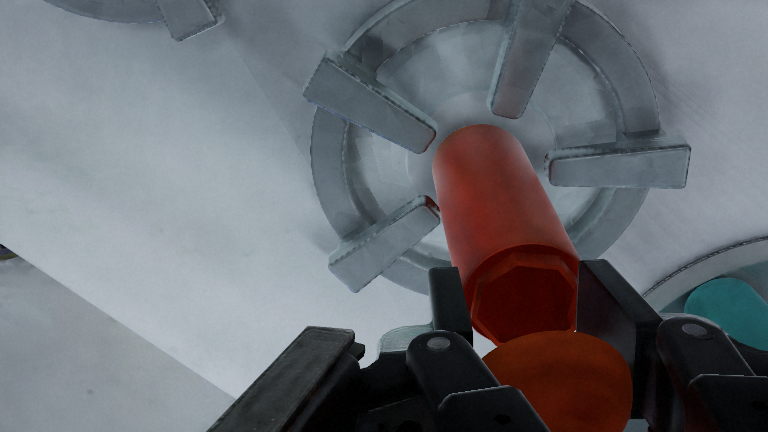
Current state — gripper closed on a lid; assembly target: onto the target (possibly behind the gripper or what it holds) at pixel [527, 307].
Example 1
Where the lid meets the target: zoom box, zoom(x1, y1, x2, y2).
zoom(350, 92, 690, 432)
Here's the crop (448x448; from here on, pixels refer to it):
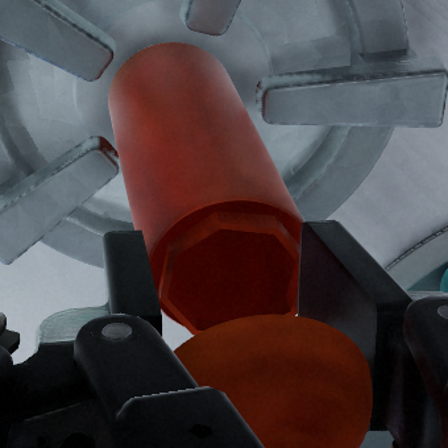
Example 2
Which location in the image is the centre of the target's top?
(234, 283)
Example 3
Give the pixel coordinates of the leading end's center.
(257, 395)
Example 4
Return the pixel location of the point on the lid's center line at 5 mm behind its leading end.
(263, 419)
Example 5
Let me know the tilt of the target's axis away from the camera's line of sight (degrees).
38
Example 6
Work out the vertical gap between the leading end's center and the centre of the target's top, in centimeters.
3.46
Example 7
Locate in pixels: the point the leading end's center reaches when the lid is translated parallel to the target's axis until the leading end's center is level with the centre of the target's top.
(226, 266)
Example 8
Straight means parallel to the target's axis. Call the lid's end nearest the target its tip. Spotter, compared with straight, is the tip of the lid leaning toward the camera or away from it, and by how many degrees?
Toward the camera, 4°
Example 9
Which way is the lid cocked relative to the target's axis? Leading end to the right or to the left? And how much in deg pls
2° left
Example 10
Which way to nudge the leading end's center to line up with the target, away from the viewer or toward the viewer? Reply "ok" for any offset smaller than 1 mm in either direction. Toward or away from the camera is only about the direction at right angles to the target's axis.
Away
